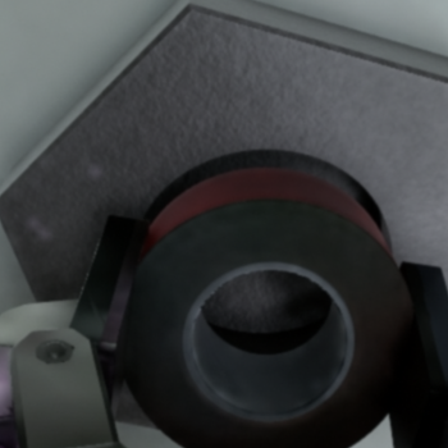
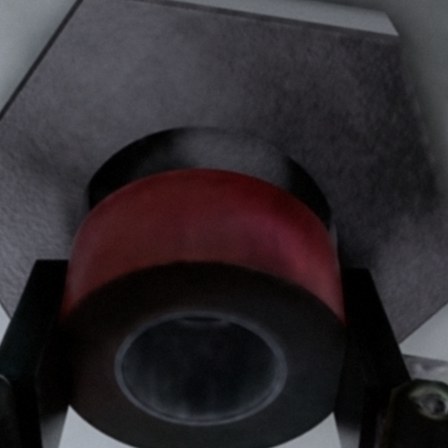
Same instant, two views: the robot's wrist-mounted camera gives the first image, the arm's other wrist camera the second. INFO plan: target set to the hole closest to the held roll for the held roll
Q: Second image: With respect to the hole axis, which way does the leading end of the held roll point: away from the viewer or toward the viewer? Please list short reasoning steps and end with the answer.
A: If it were straight, the held roll would be seen about 33° from end-on
It's seen about 43° from end-on
Its rear end leans 43 - 33 = 10° away from the viewer, so its leading end points toward the viewer
So: Toward
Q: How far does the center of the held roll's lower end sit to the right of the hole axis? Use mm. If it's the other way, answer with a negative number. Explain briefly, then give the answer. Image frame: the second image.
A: Leading end at (204, 273), hole at (205, 246)
Gap along the axis ≈ 10.3 mm
Pushed straight in, it lands at (207, 246)
Its miss has a component of 2.2 px to the right
Scale that way ≈ 4.82 px/mm
Offset = 2.2 / 4.82 = 0.5 mm
So: 0.5
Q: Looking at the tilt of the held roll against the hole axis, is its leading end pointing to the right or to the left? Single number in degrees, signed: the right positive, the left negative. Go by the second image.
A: -4
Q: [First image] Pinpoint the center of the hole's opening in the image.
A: (264, 268)
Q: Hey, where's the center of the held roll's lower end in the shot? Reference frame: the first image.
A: (264, 293)
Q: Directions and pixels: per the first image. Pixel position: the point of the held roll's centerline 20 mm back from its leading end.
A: (266, 334)
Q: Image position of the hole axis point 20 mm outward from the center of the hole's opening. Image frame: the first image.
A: (268, 321)
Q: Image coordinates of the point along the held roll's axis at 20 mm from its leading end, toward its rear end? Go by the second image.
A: (202, 351)
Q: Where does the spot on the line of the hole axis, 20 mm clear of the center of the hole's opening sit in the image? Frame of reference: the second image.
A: (198, 301)
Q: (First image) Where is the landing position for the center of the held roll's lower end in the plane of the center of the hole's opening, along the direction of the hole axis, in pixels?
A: (262, 267)
